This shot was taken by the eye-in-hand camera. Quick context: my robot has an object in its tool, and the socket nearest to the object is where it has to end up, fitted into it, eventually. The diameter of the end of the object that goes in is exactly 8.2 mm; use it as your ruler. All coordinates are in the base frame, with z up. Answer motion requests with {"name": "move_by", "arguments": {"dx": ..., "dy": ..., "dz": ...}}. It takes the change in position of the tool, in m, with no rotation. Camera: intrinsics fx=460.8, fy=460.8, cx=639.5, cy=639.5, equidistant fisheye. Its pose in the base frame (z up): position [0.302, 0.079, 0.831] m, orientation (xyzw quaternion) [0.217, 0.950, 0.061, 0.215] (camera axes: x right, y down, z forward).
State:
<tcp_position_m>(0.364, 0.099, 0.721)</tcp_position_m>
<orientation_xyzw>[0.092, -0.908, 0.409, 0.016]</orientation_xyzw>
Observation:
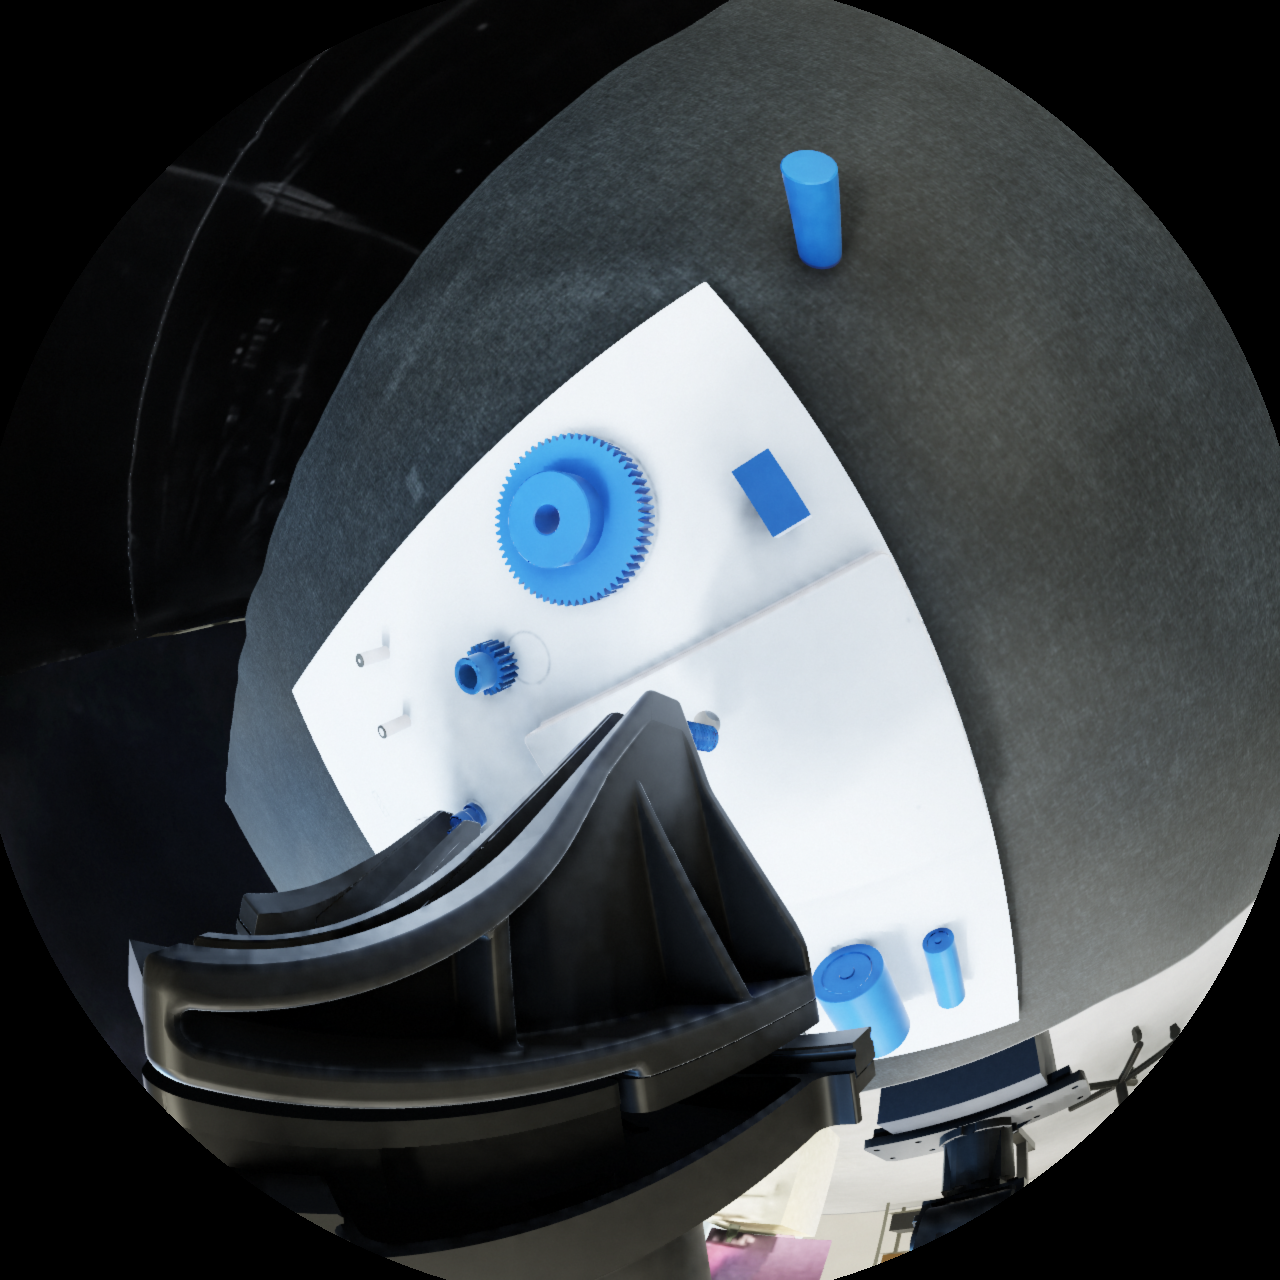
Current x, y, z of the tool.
(0.364, 0.099, 0.721)
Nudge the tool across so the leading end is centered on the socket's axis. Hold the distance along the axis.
{"name": "move_by", "arguments": {"dx": 0.003, "dy": -0.002, "dz": 0.000}}
